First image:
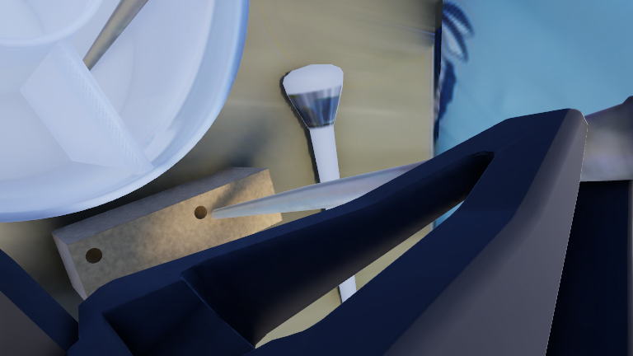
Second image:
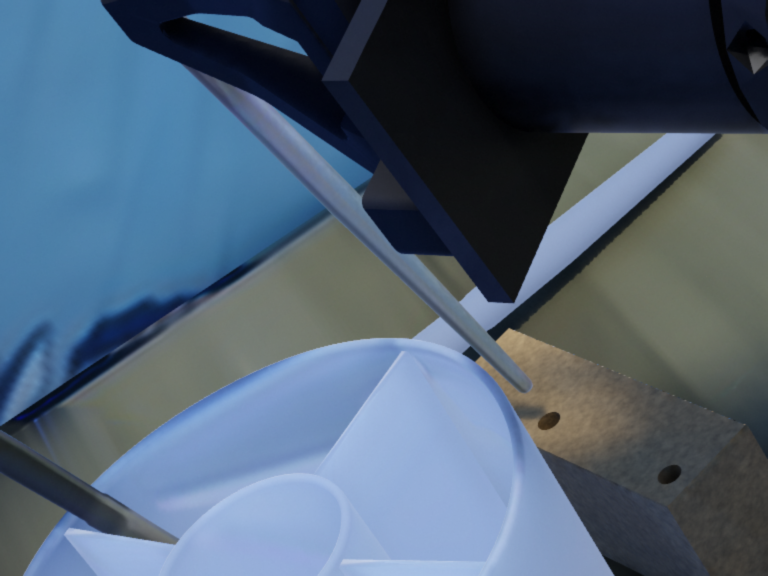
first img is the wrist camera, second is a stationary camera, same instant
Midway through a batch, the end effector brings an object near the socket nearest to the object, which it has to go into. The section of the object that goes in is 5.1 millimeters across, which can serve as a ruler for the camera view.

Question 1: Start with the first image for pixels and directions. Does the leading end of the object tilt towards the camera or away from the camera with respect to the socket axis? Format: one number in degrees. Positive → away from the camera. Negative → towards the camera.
3.7

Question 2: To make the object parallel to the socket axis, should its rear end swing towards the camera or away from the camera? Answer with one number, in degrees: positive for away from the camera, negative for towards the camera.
3.7

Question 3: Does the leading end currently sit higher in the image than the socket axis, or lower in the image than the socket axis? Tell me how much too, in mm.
higher, 0.5 mm

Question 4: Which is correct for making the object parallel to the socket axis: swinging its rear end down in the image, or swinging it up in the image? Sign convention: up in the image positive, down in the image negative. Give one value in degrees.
-9.0

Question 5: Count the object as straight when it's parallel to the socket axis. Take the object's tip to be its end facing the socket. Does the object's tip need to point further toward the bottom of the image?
No

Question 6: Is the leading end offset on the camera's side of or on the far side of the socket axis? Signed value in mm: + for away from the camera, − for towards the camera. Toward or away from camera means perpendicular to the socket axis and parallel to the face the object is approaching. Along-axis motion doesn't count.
2.1

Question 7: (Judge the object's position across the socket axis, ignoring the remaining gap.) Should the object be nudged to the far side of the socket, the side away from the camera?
No
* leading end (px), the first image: [214, 214]
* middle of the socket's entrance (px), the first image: [200, 212]
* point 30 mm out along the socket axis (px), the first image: [232, 219]
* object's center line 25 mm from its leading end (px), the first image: [241, 209]
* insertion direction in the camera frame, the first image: [-0.61, -0.03, 0.80]
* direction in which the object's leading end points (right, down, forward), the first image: [-0.58, 0.13, 0.80]
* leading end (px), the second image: [528, 389]
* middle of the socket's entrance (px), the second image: [549, 421]
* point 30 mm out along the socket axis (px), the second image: [491, 331]
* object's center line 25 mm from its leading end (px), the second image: [466, 326]
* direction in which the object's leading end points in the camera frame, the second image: [0.59, 0.59, 0.54]
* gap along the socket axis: 9.3 mm
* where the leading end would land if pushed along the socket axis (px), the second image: [545, 416]
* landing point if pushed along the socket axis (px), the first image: [205, 212]
